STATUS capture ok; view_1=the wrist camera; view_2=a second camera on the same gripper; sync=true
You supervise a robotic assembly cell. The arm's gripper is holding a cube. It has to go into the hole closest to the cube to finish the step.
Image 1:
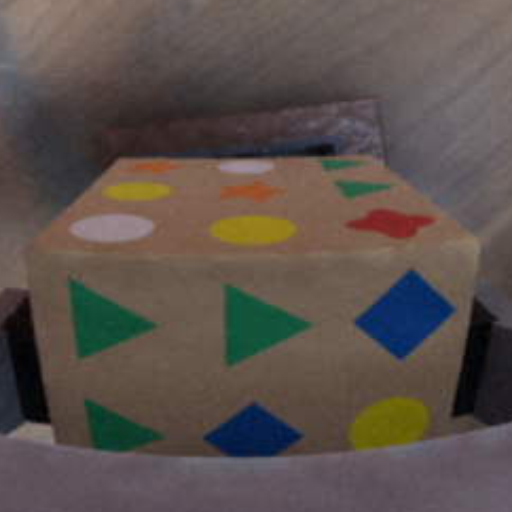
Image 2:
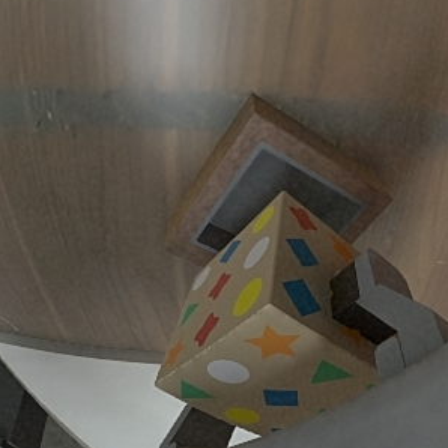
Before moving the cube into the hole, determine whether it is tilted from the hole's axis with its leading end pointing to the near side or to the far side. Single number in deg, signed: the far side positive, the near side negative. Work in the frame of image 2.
7

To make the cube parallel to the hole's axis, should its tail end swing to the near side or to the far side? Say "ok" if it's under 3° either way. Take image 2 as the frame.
far side

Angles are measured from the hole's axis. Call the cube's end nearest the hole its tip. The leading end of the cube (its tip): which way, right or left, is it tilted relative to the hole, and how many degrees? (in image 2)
Right, 9°

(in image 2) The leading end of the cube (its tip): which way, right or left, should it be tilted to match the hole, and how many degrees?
Left, 9°

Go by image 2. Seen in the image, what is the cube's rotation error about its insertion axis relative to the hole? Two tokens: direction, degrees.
clockwise 6

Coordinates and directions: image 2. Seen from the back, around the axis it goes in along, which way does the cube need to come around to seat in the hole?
Counterclockwise

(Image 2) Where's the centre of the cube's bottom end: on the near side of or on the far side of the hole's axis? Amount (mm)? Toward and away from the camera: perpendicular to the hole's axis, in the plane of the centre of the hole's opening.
1.1 mm to the far side

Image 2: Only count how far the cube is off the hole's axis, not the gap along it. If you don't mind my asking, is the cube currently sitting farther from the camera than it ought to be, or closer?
farther
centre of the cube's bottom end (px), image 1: (245, 274)
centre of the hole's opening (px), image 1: (246, 252)
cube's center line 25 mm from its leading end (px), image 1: (248, 330)
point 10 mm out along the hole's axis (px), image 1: (245, 259)
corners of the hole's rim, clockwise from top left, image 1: (138, 164), (334, 142), (352, 330), (160, 349)
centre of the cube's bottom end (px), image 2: (289, 276)
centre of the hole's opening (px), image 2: (278, 224)
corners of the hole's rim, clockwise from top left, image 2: (262, 147), (362, 206), (291, 281), (195, 240)
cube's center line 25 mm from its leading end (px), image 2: (286, 324)
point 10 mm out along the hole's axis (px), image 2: (281, 238)
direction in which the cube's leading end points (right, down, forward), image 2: [0.05, -0.39, 0.92]
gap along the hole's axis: 32.4 mm
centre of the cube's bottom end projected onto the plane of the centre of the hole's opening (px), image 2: (279, 226)
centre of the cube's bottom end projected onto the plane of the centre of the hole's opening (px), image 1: (248, 248)
